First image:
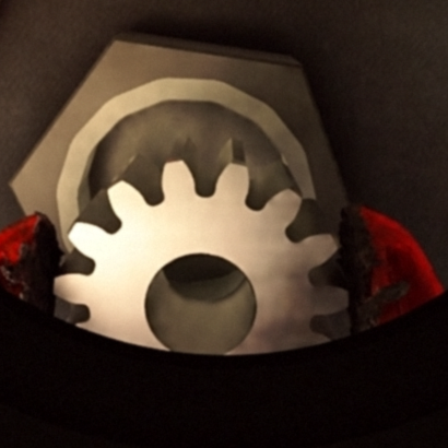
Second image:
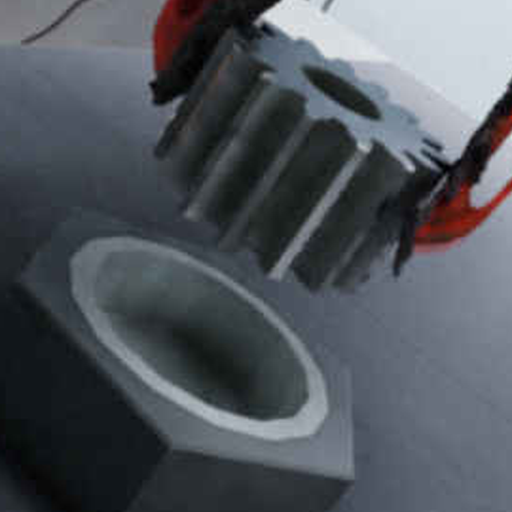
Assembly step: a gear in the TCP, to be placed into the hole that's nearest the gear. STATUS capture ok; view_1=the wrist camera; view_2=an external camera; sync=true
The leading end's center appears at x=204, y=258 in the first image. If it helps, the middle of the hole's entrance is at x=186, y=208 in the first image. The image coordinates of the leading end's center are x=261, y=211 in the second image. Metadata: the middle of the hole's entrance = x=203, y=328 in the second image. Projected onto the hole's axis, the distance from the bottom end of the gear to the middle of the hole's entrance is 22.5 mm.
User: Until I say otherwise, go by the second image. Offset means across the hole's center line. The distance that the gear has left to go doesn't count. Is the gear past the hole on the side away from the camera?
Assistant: Yes
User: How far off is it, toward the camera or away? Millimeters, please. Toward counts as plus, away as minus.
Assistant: -3.3 mm
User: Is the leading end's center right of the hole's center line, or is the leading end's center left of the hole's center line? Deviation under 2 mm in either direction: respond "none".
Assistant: left
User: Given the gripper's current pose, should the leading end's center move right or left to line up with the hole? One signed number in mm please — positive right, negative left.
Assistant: 2.9
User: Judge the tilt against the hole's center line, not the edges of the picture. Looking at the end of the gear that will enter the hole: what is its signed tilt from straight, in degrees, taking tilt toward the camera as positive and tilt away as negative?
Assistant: -4.1°
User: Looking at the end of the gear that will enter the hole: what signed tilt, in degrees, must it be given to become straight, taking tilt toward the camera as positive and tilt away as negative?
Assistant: 4.1°
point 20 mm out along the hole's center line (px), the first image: x=183, y=240
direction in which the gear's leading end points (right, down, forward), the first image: [0.01, -0.27, 0.96]
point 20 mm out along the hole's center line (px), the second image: x=264, y=238
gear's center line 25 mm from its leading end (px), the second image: x=341, y=92
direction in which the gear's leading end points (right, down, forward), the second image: [-0.51, 0.79, 0.34]
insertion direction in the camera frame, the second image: [-0.52, 0.81, 0.28]
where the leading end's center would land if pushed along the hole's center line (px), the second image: x=194, y=312
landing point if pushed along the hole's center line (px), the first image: x=204, y=220
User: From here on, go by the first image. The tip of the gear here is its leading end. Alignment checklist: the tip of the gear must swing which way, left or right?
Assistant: left
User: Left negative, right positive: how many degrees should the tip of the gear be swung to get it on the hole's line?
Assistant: -1.5°
